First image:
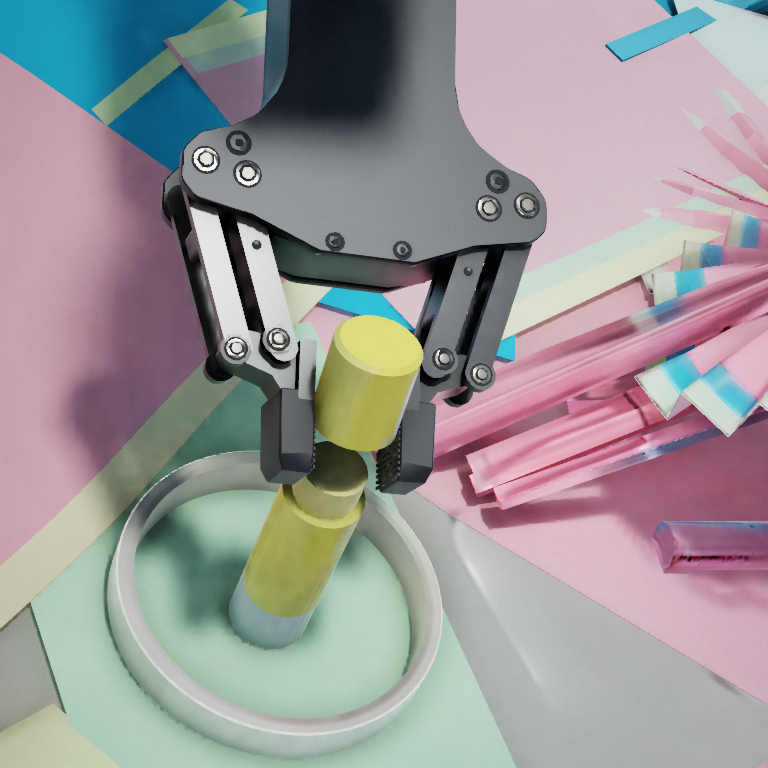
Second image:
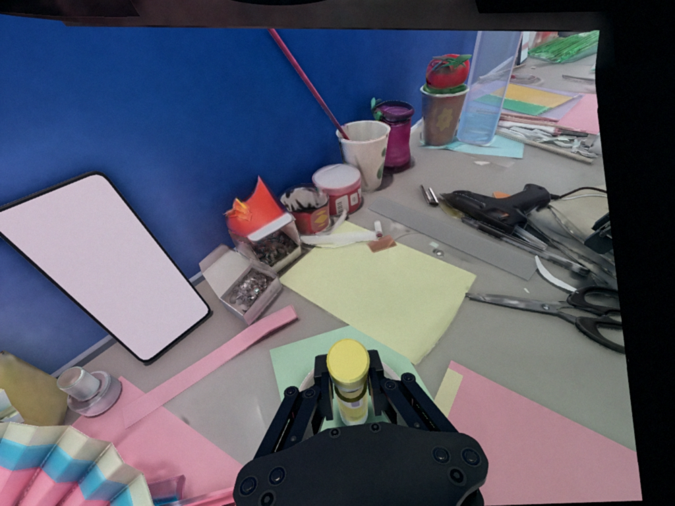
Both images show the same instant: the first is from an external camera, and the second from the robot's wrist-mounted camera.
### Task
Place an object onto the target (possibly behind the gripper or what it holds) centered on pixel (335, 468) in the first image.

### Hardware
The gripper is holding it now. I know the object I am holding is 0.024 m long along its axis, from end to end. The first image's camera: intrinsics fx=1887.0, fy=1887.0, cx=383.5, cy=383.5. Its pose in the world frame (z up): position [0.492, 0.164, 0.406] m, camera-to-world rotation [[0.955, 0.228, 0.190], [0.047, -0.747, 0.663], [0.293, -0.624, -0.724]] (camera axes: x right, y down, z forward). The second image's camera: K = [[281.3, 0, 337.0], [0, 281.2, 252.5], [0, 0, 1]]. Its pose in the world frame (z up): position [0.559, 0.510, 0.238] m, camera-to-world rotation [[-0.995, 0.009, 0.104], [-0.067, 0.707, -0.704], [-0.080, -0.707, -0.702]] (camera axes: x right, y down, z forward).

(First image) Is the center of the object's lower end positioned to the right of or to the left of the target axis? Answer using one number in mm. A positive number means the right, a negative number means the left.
-1

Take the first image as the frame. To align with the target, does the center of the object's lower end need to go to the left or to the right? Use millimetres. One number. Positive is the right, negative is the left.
1

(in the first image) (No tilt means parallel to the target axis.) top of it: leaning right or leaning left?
left

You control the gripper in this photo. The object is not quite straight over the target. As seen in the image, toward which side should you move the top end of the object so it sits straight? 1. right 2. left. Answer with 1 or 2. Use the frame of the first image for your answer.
1

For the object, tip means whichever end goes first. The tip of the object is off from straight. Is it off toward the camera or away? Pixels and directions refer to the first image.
toward

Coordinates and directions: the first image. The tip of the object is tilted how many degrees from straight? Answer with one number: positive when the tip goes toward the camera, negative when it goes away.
+8°

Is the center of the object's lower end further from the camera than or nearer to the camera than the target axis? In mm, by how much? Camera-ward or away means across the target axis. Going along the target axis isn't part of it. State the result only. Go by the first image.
2 mm further
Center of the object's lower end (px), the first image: (353, 420)
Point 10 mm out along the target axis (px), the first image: (347, 442)
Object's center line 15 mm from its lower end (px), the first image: (370, 371)
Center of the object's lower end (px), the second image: (348, 371)
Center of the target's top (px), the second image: (349, 378)
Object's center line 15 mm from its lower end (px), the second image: (348, 363)
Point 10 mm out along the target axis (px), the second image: (348, 371)
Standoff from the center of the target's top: 16 mm
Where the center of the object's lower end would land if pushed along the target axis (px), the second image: (350, 382)
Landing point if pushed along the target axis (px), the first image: (335, 460)
